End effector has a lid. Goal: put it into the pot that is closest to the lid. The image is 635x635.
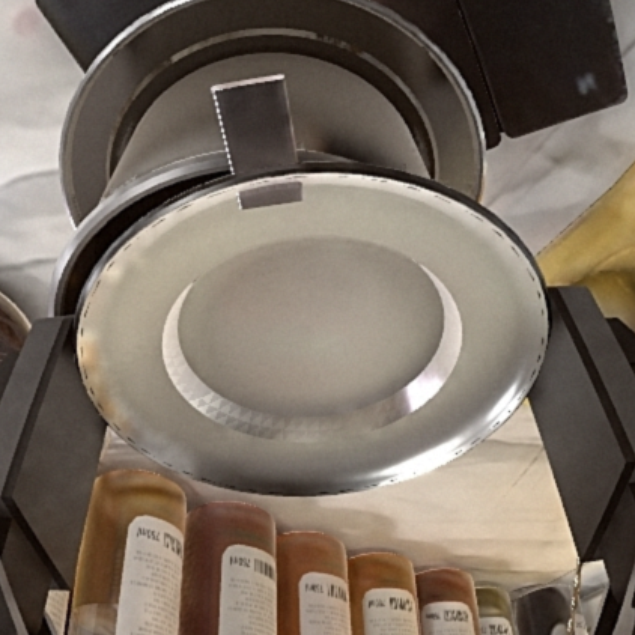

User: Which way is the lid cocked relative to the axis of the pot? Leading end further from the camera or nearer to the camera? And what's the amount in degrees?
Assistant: 1 deg nearer
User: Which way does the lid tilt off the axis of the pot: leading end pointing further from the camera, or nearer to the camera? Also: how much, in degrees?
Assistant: 1 deg nearer
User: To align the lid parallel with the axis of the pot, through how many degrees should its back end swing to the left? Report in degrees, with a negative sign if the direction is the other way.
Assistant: 0
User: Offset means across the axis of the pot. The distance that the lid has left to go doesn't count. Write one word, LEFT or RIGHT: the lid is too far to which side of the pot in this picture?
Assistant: RIGHT
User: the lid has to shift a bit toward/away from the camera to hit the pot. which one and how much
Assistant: away, 6 mm
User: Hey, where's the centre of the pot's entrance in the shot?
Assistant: (268, 350)
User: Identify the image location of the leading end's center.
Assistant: (311, 328)
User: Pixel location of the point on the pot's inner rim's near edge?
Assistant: (261, 168)
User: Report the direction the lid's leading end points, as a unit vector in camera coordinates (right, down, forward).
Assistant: [-0.04, -0.76, 0.65]
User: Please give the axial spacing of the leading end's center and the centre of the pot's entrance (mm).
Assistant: 1
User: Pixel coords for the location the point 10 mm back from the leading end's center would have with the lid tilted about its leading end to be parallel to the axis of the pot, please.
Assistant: (313, 376)
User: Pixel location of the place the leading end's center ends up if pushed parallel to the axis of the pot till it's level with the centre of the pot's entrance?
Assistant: (310, 324)
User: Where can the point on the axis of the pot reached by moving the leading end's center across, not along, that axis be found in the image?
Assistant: (268, 355)
